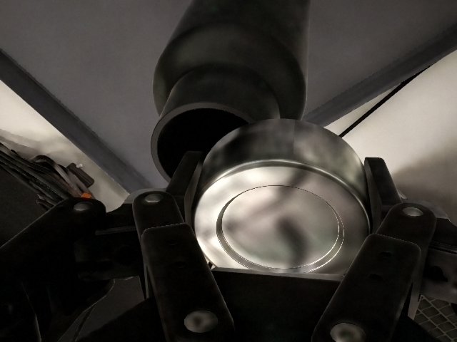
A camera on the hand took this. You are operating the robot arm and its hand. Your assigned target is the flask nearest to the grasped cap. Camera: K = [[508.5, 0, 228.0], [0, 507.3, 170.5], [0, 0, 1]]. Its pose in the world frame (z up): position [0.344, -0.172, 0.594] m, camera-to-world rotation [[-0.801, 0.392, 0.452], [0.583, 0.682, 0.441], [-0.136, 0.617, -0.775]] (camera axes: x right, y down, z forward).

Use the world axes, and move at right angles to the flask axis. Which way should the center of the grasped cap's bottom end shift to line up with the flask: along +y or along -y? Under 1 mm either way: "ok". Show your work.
Move right ≈ -27.4 mm, along [-0.73, 0.68, 0.00]
Move to the far side ≈ 8.2 mm, along [0.68, 0.73, 0.00]
y: -27.4 × 0.68 + 8.2 × 0.73 = -12.6 mm
Answer: -y
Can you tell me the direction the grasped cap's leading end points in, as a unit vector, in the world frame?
[0.01, -0.01, -1.00]
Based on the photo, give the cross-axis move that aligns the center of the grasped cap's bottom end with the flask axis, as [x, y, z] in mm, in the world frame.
[25.7, -12.6, 0.0]
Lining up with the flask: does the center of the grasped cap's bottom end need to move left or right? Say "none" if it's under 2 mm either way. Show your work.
Leading end at (282, 187), flask at (211, 156)
Gap along the axis ≈ 20.9 mm
Pushed straight on, it lands at (285, 151)
Its miss has a component of 71.2 px right
Scale that way ≈ 2.6 px/mm
Offset = 71.2 / 2.6 = 27.4 mm
Answer: Left
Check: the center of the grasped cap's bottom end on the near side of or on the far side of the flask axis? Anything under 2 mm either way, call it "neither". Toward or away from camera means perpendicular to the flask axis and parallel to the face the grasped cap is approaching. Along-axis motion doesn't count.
Near side
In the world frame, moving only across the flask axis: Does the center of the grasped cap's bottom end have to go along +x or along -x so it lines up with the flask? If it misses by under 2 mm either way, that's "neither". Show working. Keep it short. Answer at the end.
Move right ≈ -27.4 mm, along [-0.73, 0.68, 0.00]
Move to the far side ≈ 8.2 mm, along [0.68, 0.73, 0.00]
x: -27.4 × -0.73 + 8.2 × 0.68 = 25.6 mm
Answer: +x
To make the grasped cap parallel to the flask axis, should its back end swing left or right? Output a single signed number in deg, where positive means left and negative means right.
1
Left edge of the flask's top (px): (149, 145)
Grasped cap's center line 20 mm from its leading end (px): (279, 227)
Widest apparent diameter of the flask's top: 126 px
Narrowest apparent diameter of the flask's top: 99 px
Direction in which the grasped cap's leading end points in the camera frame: [0.12, -0.62, 0.78]
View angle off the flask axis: 38°
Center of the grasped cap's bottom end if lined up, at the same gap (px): (202, 190)
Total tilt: 1°
